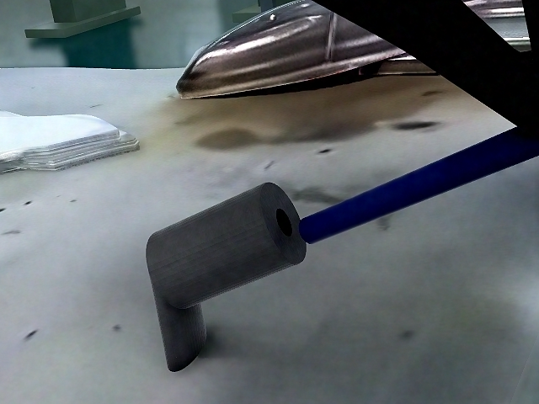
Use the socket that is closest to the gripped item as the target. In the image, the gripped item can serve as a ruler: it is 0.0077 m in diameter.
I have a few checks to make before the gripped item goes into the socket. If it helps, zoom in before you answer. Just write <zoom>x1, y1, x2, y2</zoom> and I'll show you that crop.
<zoom>240, 130, 390, 280</zoom>
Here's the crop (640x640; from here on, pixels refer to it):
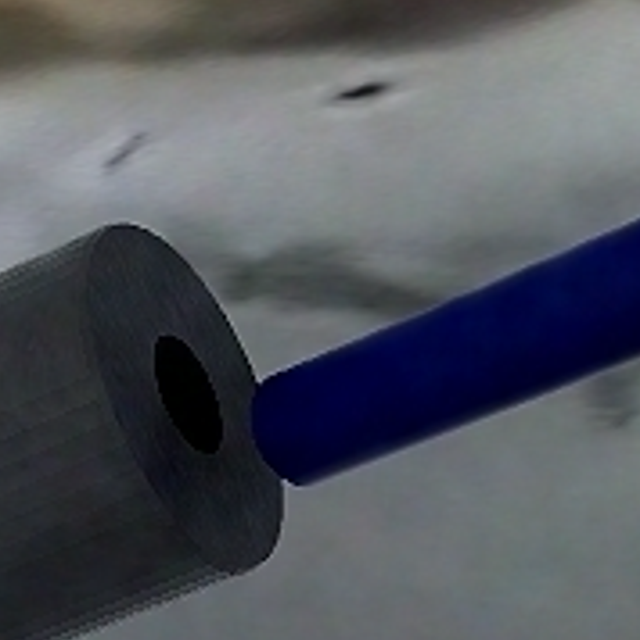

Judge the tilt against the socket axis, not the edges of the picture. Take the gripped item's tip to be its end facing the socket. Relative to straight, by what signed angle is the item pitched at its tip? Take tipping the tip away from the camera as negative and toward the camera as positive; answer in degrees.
-19°

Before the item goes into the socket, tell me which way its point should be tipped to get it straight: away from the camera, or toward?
Toward

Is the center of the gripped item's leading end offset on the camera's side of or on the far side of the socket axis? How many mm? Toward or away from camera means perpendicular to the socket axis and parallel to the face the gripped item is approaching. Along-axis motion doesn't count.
1.9 mm to the camera's side

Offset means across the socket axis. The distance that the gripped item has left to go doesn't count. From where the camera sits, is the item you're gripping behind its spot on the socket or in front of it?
In front

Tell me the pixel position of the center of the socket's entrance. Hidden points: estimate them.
(188, 394)

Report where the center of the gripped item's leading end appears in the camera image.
(271, 439)

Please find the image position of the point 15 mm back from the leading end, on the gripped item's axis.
(443, 369)

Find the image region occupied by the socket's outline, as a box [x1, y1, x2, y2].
[154, 334, 221, 453]

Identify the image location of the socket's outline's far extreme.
(211, 385)

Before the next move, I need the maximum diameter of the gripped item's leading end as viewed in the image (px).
105

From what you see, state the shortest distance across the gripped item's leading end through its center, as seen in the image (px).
68

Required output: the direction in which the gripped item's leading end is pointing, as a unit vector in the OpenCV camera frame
[-0.67, 0.32, 0.67]

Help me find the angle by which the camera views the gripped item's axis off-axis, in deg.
49

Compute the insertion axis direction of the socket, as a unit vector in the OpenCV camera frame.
[-0.84, 0.37, 0.40]

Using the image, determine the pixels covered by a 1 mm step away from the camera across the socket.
5.9

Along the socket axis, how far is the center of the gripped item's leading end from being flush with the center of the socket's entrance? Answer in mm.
5.0 mm

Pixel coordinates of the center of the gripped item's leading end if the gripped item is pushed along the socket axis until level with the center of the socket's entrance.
(206, 466)

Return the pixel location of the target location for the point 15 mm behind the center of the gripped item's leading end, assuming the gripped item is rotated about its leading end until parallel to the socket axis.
(477, 355)

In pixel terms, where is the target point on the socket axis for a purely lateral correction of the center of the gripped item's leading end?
(253, 366)
